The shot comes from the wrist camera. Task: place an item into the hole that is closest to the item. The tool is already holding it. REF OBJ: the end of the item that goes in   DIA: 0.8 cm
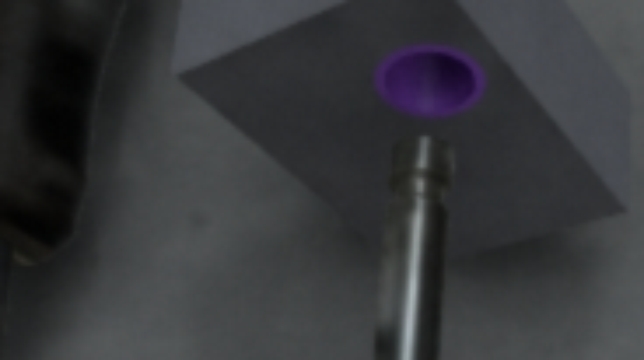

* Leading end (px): (422,150)
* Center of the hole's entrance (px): (429,82)
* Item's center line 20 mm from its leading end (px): (411,296)
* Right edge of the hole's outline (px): (475,85)
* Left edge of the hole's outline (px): (384,79)
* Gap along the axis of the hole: 10.0 mm
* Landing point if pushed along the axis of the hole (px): (427,84)
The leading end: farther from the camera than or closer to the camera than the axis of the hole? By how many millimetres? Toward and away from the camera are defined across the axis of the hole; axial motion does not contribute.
Farther, 0.5 mm
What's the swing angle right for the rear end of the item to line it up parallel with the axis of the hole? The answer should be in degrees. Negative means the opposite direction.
0
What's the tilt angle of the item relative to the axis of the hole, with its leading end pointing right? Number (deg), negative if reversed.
0
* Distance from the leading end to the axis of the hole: 0.5 mm
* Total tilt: 4°
